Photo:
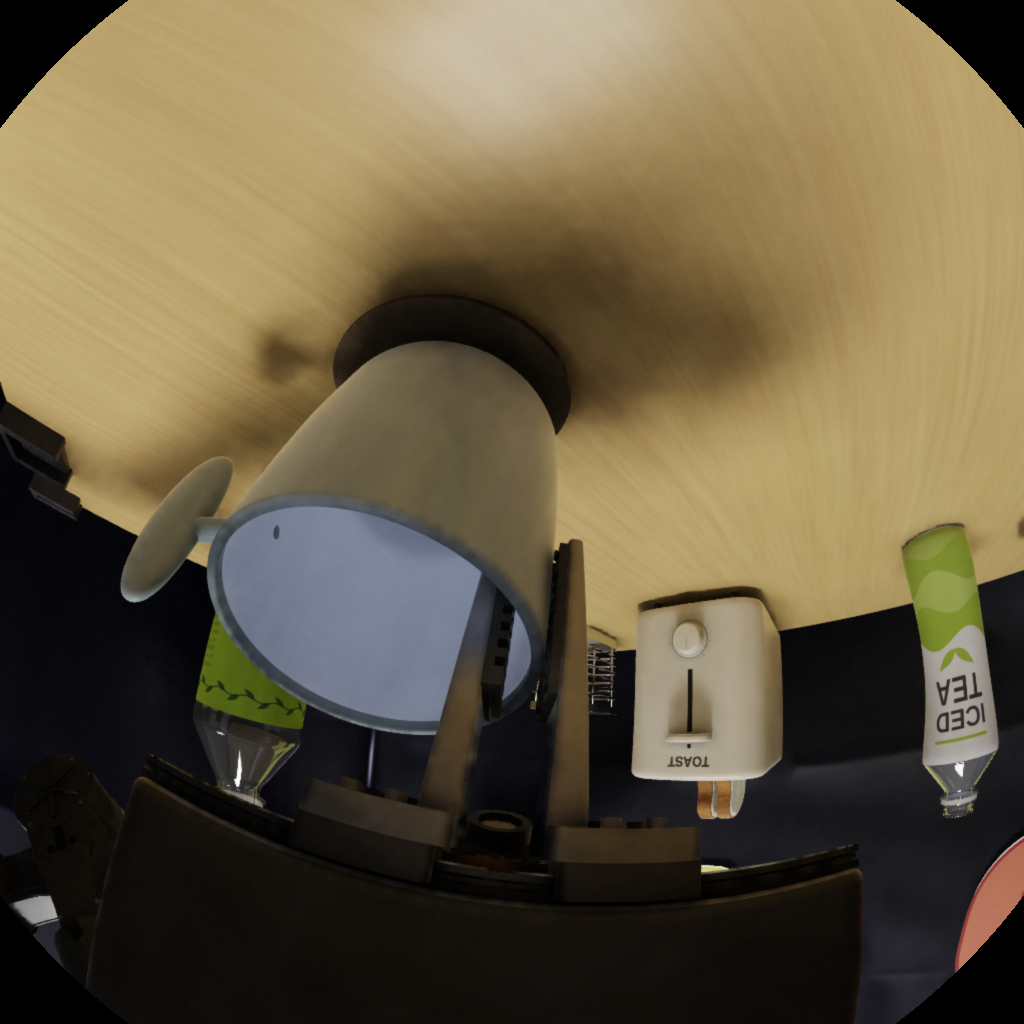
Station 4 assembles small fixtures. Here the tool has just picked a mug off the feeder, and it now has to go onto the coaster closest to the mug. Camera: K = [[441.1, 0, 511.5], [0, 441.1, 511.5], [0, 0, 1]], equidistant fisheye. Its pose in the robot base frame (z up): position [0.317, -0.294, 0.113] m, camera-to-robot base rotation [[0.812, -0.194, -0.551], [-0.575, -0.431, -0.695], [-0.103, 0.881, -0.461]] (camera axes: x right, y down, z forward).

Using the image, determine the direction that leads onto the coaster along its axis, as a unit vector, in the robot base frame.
[0.00, 0.00, -1.00]

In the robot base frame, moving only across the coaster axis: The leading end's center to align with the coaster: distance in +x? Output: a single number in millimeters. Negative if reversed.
-1

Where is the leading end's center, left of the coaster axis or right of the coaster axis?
right

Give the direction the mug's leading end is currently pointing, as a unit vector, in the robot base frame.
[-0.31, -0.37, -0.88]

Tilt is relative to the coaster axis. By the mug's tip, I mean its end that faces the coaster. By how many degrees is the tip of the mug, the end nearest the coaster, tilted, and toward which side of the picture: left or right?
5° to the right

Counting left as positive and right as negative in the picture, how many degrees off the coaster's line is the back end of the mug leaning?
5°

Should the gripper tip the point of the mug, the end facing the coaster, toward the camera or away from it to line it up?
Toward the camera

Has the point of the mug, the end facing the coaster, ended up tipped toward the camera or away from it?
Away from it

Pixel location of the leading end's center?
[439, 455]

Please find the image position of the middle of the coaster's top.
[447, 398]

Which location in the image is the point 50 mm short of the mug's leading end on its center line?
[406, 533]

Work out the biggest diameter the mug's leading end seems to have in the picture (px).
229 px

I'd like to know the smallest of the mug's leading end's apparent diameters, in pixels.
203 px

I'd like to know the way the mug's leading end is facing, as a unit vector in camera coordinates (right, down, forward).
[0.05, -0.55, 0.83]

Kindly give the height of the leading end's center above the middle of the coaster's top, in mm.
29 mm

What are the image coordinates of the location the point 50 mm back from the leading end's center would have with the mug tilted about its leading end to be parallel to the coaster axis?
[412, 579]
